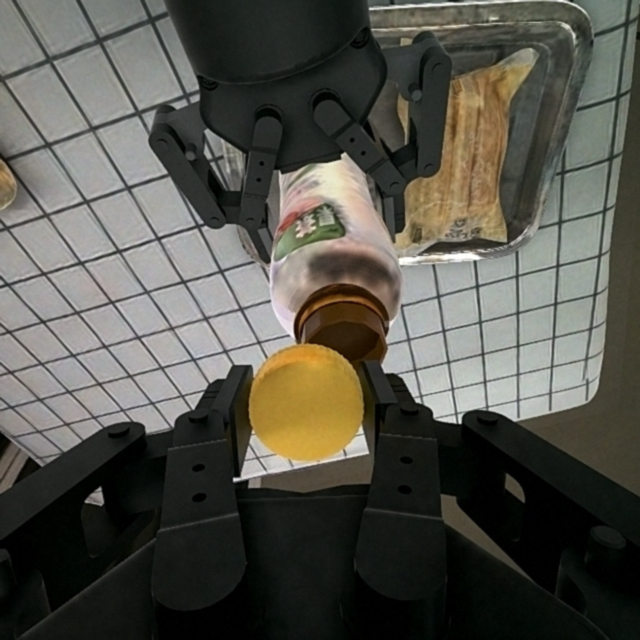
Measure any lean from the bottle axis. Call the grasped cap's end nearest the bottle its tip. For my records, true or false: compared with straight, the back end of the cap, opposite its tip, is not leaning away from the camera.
True

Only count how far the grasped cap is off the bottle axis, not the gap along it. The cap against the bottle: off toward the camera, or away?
away

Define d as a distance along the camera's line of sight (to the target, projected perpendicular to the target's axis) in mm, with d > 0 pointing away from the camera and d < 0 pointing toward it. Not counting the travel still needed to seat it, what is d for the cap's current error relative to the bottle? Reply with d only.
1

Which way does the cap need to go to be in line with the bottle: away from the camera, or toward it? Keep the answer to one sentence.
It needs to go toward the camera.

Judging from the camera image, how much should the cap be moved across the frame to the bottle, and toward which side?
16 mm toward the right
